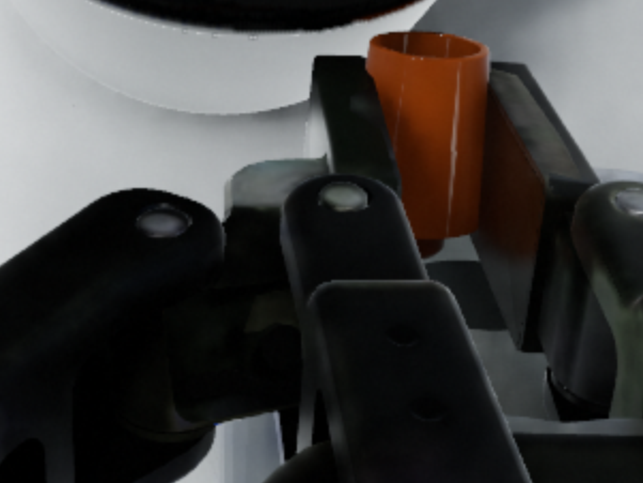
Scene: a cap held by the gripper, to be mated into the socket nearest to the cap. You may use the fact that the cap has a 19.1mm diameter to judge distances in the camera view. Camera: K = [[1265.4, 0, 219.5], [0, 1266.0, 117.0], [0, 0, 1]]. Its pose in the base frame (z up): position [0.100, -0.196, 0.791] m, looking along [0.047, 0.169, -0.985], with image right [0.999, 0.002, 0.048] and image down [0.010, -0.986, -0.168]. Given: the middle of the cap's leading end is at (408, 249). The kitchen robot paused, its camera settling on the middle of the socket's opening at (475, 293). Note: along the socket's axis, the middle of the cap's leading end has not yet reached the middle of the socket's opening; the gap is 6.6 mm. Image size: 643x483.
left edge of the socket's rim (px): (395, 284)
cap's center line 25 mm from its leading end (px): (426, 70)
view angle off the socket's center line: 64.8°
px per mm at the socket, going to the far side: 3.1
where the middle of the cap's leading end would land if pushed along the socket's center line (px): (405, 294)

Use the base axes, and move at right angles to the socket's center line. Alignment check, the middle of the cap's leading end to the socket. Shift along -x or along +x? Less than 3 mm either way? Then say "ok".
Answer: +x

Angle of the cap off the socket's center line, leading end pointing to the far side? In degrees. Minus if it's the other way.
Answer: -1.2

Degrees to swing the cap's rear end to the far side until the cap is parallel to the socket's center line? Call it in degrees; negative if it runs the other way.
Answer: -1.2

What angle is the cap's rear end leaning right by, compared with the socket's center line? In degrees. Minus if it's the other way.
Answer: 1.1

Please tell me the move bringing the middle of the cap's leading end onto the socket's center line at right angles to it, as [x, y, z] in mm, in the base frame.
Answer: [9.8, 0.2, -0.4]

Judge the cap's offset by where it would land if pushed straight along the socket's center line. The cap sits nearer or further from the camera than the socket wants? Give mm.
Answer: Nearer, 2.8 mm.

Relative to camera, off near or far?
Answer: Near
